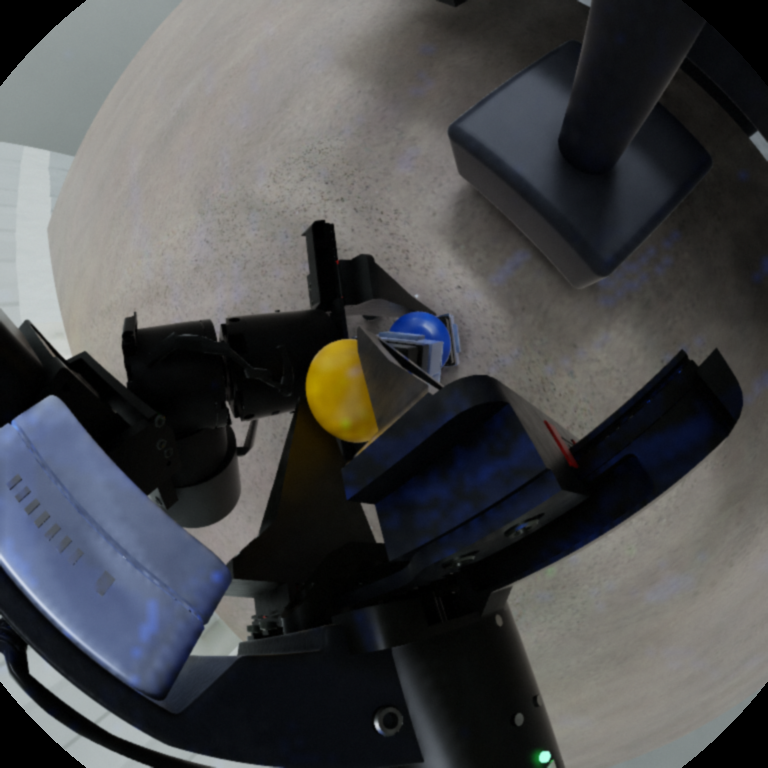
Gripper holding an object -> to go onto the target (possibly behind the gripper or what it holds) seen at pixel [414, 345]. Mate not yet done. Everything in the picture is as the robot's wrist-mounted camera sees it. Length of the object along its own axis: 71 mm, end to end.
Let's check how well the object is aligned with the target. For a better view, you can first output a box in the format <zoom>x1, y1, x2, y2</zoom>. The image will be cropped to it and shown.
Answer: <zoom>320, 320, 470, 470</zoom>
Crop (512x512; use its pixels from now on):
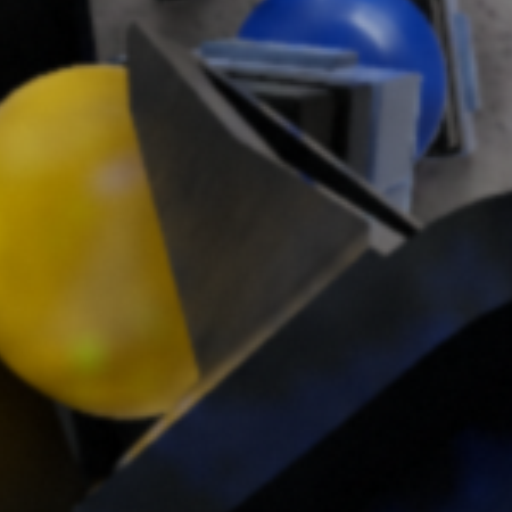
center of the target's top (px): [324, 88]
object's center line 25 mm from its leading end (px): [233, 196]
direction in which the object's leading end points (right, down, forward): [0.43, -0.18, 0.89]
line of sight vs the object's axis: 23 degrees
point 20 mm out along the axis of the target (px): [295, 93]
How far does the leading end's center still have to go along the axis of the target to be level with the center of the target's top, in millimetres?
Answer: Can't tell exactly when looking along the axis: roughly 5 to 26 mm. A look from the side would settle it.
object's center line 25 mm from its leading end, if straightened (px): [254, 190]
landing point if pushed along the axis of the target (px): [319, 161]
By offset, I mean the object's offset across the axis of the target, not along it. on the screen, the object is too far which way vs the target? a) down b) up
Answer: a
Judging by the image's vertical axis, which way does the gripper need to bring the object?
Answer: Up
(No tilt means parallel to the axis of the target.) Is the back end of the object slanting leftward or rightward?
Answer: It slants leftward.
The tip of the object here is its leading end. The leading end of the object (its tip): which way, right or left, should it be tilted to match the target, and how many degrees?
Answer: Left, 7°
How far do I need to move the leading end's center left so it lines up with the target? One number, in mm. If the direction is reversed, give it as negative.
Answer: -0.6
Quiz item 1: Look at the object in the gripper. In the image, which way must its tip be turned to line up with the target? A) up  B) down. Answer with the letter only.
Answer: B
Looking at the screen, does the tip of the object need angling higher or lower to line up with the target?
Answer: Lower
